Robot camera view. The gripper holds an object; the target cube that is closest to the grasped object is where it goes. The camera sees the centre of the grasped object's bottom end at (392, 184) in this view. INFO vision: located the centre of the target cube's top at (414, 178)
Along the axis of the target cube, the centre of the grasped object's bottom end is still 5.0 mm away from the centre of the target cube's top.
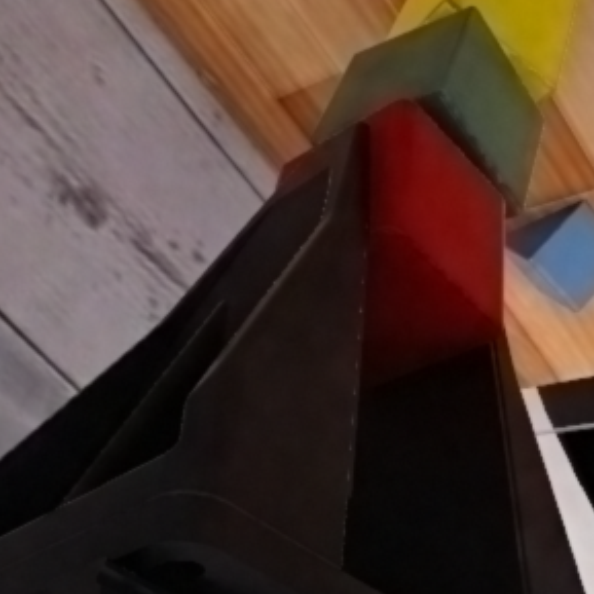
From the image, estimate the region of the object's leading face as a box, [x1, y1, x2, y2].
[273, 90, 510, 264]
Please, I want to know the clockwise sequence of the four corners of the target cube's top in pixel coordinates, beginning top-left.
(304, 141), (442, 89), (525, 217), (391, 255)
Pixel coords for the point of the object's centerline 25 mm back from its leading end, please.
(378, 295)
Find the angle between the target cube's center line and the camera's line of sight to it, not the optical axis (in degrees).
43°
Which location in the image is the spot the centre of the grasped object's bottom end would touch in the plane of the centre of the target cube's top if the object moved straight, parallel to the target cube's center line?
(399, 166)
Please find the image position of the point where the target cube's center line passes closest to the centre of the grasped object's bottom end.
(407, 197)
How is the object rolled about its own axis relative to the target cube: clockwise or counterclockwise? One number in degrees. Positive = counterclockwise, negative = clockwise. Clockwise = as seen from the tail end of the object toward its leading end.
5
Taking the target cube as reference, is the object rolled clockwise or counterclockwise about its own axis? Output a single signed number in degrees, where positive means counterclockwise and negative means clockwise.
5
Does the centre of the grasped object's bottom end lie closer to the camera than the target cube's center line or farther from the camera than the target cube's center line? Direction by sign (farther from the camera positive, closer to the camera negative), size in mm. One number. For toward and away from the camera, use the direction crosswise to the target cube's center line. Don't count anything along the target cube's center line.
-1.4
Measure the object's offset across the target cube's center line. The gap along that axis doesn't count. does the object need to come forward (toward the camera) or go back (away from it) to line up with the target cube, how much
back, 1.4 mm
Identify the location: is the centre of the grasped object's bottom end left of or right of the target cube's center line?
left
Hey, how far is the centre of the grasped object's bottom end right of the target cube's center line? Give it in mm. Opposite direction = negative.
-3.2
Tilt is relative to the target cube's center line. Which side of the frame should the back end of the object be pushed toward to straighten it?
Left
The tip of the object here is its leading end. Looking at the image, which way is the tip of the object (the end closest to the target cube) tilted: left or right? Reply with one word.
left
